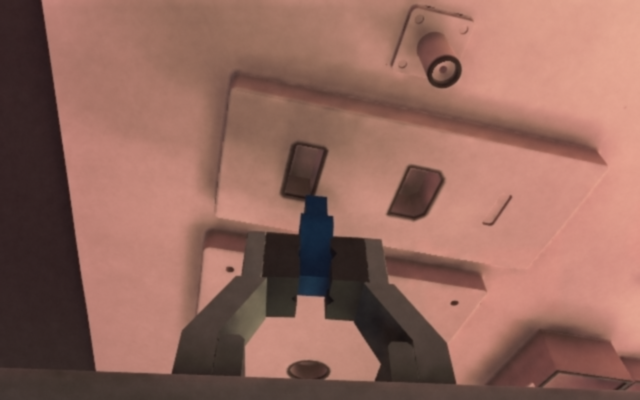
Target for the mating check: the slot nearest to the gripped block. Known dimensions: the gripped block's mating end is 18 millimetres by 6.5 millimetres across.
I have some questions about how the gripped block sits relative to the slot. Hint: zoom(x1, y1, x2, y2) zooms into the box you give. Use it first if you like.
zoom(210, 80, 460, 330)
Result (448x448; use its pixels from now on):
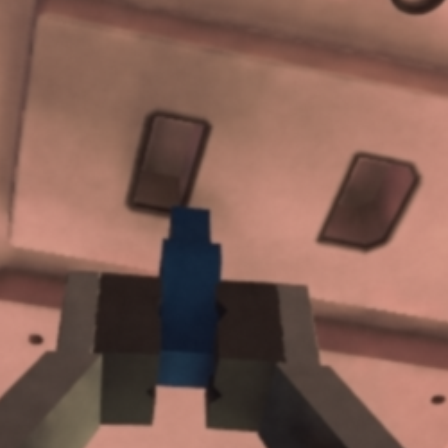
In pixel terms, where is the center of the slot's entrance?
(167,167)
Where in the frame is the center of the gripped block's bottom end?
(186,243)
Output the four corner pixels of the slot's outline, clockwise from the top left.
(155,116), (205,125), (179,214), (132,206)
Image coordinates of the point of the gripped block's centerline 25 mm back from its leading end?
(185,365)
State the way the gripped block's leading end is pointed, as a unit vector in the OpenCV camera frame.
[-0.01, -0.72, 0.69]
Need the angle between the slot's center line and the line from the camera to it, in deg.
38.4°
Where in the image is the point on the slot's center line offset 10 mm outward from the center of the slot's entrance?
(166,205)
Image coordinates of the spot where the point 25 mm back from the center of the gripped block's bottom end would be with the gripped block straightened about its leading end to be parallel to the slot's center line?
(184,357)
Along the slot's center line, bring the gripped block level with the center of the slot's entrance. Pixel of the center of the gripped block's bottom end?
(186,211)
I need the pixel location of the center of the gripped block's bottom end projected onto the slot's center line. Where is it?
(166,199)
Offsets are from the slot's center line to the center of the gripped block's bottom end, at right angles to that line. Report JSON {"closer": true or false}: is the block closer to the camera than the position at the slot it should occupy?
{"closer": false}
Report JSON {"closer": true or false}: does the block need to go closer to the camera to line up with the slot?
{"closer": true}
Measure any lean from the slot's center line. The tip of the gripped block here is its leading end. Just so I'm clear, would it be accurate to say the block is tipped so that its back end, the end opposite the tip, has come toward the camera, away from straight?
No
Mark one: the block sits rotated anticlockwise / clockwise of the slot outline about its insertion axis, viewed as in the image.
anticlockwise
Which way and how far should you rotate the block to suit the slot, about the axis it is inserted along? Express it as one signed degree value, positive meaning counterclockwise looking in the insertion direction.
-7.5°
